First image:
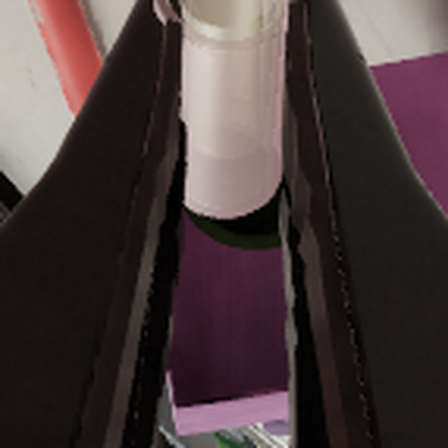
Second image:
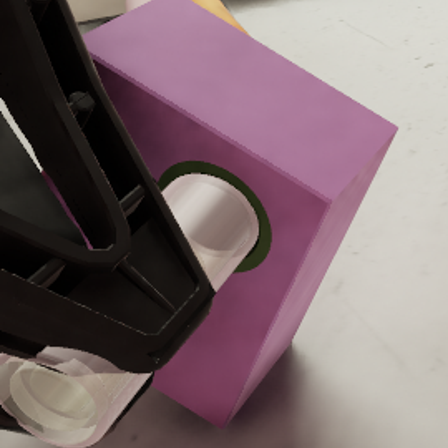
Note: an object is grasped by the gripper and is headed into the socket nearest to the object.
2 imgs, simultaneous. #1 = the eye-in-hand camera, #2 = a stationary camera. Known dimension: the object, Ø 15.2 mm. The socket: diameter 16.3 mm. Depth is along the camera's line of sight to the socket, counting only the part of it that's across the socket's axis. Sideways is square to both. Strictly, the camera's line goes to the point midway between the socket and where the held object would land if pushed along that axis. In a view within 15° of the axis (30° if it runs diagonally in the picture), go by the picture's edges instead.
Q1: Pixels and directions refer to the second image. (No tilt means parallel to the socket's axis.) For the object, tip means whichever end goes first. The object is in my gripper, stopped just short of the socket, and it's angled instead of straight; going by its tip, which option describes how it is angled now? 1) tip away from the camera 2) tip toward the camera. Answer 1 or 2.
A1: 1
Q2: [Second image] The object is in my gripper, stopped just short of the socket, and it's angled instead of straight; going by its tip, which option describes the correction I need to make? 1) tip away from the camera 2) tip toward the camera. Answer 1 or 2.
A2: 2
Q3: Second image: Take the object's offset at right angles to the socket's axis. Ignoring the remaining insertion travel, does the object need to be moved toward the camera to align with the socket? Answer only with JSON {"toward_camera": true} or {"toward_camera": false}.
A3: {"toward_camera": false}
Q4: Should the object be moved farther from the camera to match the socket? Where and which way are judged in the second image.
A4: Yes
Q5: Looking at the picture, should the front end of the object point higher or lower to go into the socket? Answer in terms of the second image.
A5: lower
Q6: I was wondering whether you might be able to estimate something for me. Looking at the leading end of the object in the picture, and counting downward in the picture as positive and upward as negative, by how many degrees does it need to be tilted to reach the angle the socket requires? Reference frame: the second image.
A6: +5°
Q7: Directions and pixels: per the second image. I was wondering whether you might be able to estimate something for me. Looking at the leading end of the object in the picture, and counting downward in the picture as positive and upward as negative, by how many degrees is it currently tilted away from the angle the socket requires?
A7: -5°
